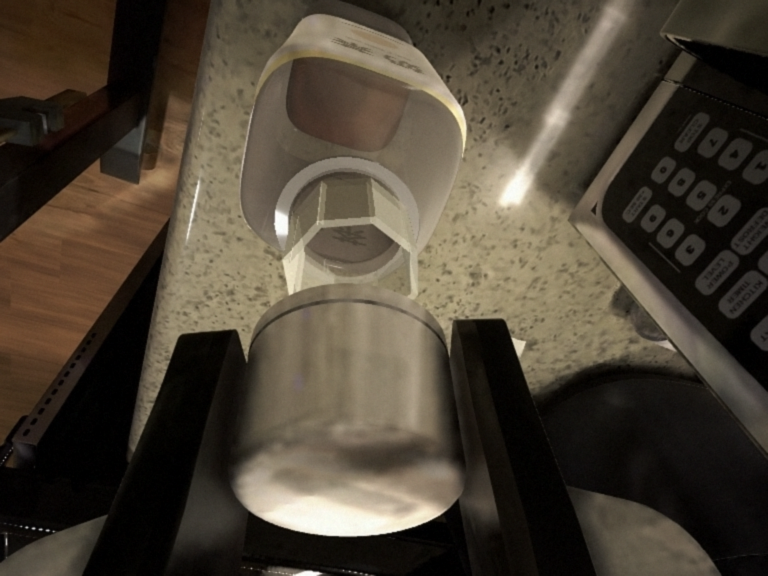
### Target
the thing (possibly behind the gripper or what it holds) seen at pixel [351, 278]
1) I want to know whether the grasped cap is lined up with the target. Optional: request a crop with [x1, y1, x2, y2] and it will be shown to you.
[150, 100, 570, 520]
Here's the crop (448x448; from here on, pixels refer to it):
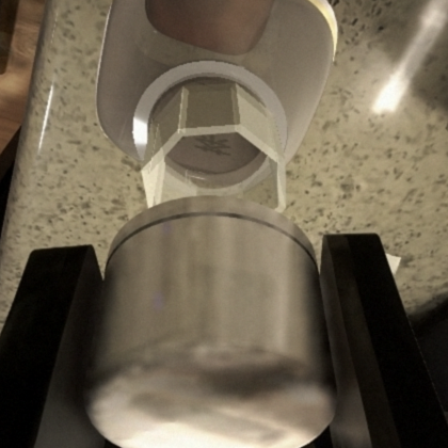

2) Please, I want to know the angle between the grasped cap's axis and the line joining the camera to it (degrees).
50°

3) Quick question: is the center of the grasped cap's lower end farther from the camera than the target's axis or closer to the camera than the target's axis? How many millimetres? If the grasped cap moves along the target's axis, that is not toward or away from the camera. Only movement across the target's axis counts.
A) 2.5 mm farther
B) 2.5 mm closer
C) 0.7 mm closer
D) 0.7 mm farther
A

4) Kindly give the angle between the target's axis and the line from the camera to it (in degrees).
33°

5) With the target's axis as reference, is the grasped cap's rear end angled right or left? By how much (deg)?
left, 1°

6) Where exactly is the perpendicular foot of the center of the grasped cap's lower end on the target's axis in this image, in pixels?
x=215, y=257

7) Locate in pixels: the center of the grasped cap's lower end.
x=213, y=269

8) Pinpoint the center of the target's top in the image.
x=215, y=190

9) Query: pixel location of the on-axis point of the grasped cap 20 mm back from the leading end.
x=211, y=397

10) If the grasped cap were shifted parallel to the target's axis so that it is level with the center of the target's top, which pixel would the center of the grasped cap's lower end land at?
x=213, y=201

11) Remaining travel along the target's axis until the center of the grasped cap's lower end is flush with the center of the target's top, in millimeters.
18.2 mm

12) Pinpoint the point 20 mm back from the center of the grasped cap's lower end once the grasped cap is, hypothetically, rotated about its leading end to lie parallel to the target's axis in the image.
x=213, y=383

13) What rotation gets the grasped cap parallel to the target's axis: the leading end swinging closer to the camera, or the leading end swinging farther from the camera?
farther

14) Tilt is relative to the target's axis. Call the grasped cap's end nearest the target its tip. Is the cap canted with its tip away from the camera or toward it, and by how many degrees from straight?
Tip toward the camera, 9°
